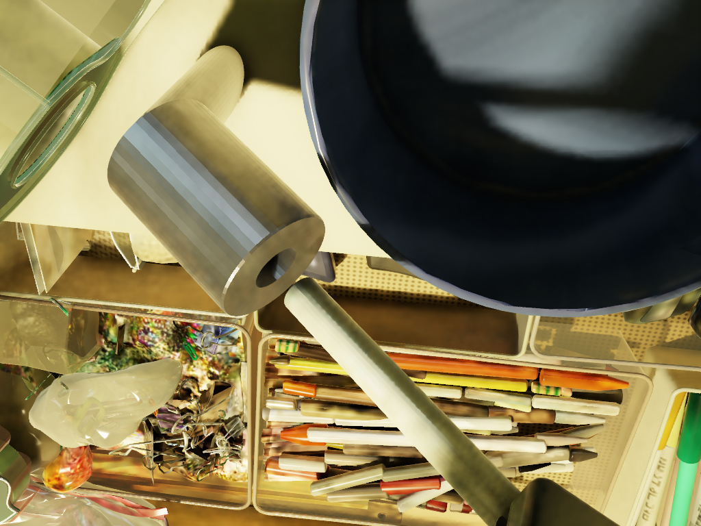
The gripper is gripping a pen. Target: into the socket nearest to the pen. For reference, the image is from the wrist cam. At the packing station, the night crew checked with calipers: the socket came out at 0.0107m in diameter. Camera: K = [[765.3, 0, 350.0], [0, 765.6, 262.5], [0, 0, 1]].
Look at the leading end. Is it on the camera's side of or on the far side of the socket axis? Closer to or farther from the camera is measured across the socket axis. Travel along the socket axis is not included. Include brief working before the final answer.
Leading end at [298, 291], socket at [276, 268]
Gap along the axis ≈ 5.8 mm
Pushed straight in, it lands at [280, 272]
Its miss has a component of 5.9 px away from the camera
Scale that way ≈ 1.81 px/mm
Offset = 5.9 / 1.81 = 3.3 mm
Final answer: far side
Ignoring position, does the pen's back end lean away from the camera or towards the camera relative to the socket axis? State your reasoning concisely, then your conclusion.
If it were straight, the pen would be seen about 70° from end-on
It's seen about 61° from end-on
Its back end leans 70 - 61 = 9° towards the camera, so its leading end points away from the camera
Final answer: towards
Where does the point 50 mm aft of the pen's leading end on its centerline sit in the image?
[471, 473]
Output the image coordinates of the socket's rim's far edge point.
[282, 274]
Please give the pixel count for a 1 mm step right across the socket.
4.9
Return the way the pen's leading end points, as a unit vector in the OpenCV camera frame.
[-0.63, -0.62, 0.46]
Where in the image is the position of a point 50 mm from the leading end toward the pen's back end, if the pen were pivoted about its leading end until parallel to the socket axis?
[477, 474]
